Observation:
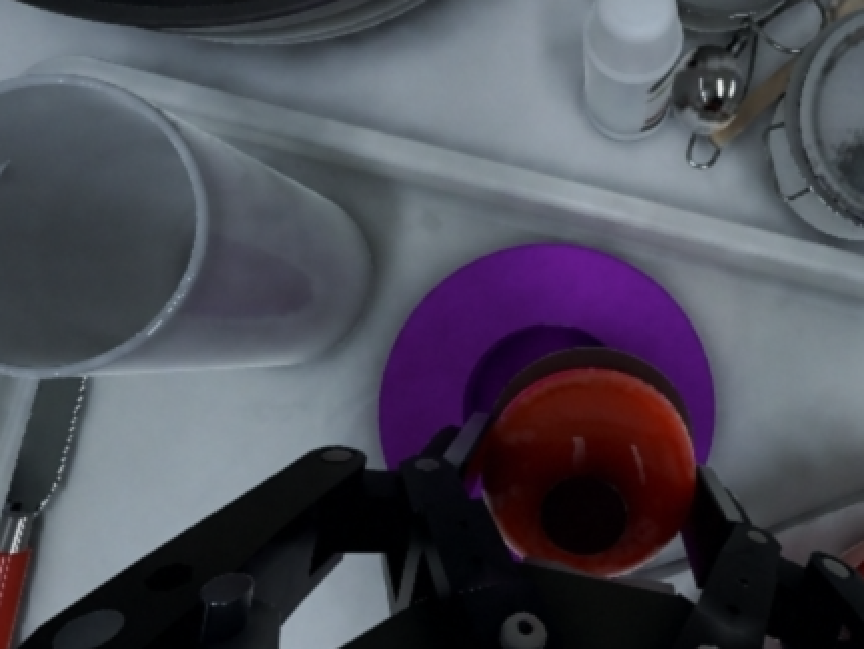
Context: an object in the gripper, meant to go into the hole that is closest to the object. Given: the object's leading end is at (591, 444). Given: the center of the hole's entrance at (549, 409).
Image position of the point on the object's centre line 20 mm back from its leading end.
(589, 474)

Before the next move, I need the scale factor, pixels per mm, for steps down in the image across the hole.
2.4

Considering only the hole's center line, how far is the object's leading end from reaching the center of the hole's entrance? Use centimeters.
Unclear from nearly end-on: probably 2.20 to 4.50 cm. A side view would settle it.

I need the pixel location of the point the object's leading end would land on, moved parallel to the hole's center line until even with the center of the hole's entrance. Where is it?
(593, 426)

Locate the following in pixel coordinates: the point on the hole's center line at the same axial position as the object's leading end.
(537, 422)

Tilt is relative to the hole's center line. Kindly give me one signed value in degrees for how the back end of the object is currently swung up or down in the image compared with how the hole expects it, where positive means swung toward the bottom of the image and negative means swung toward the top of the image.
+15.9°

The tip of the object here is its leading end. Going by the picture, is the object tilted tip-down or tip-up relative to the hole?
tip-up

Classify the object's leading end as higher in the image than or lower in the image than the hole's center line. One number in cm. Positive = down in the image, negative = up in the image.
0.76

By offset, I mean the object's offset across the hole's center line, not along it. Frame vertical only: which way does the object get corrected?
Toward the top
